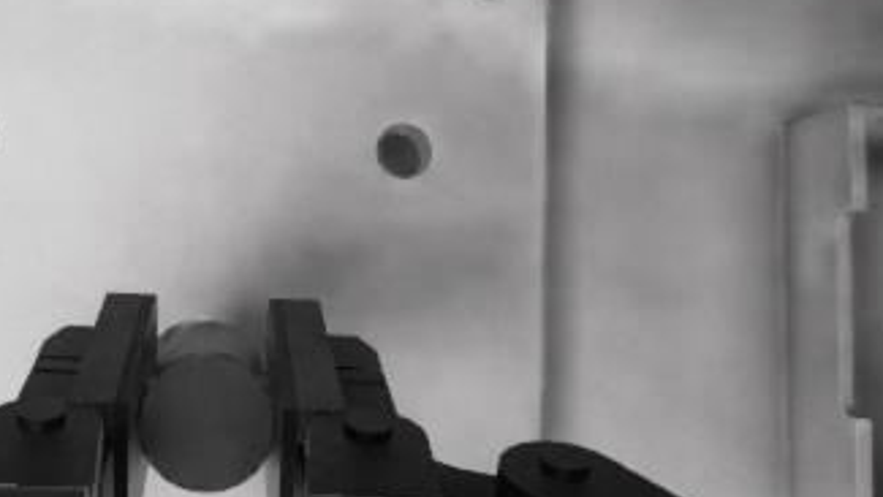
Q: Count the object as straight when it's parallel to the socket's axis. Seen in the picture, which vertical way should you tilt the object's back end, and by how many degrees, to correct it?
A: Up, 5°

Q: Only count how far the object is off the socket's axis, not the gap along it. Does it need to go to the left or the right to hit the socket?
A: left

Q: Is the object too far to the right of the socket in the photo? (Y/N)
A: Y

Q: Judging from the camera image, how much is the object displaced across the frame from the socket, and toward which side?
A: 2.0 mm toward the right
